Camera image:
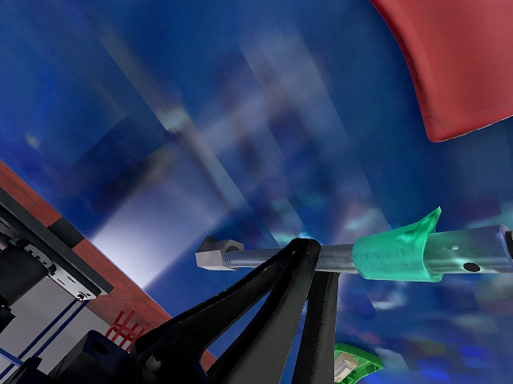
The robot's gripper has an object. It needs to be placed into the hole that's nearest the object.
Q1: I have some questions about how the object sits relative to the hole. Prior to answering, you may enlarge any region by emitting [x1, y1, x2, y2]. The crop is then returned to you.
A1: [190, 190, 290, 290]
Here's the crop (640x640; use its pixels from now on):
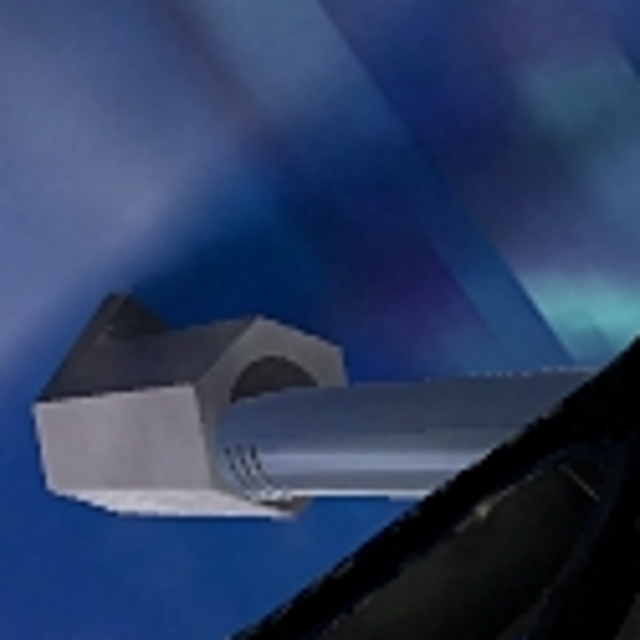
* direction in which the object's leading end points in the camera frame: [-0.56, 0.24, 0.80]
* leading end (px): (250, 448)
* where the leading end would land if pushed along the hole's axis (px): (243, 449)
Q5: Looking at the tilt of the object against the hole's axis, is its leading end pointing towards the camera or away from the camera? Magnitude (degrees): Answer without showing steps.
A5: 0°
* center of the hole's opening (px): (278, 415)
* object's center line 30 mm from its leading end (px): (414, 442)
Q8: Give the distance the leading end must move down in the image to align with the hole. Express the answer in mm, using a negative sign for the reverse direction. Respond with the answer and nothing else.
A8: -3
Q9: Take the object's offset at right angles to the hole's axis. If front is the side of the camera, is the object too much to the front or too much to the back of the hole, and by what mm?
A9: Too much to the front, 4 mm.
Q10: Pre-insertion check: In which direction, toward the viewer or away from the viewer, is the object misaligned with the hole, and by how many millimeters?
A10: Toward the viewer, 4 mm
